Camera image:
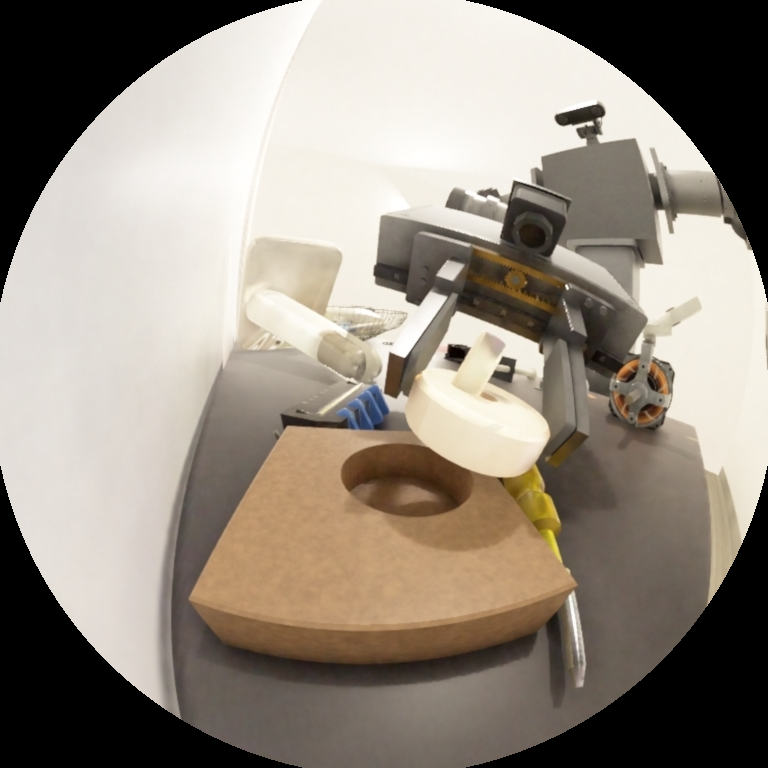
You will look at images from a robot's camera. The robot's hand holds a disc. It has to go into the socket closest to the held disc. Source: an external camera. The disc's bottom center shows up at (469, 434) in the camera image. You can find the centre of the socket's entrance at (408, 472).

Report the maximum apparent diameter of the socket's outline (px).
134 px
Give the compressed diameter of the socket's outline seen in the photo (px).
73 px
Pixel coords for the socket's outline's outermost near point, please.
(392, 514)
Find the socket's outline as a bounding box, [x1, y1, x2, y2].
[340, 443, 474, 516]
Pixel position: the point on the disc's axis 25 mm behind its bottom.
(504, 353)
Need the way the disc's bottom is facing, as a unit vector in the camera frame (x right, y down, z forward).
[-0.29, 0.90, 0.32]
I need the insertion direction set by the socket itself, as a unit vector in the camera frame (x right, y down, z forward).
[-0.07, 0.97, 0.24]
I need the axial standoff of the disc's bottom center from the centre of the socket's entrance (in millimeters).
16.4 mm
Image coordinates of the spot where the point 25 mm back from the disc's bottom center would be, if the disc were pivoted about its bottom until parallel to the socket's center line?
(483, 347)
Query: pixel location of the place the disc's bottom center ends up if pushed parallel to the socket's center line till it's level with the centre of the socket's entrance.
(460, 481)
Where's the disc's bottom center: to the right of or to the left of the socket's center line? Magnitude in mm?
right, 16.7 mm
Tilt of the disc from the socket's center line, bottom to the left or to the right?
left
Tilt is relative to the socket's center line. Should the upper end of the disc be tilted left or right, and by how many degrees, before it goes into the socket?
Left, 14 degrees
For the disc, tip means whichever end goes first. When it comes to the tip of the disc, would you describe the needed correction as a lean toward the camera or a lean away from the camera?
Toward
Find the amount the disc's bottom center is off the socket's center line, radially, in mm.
16.7 mm
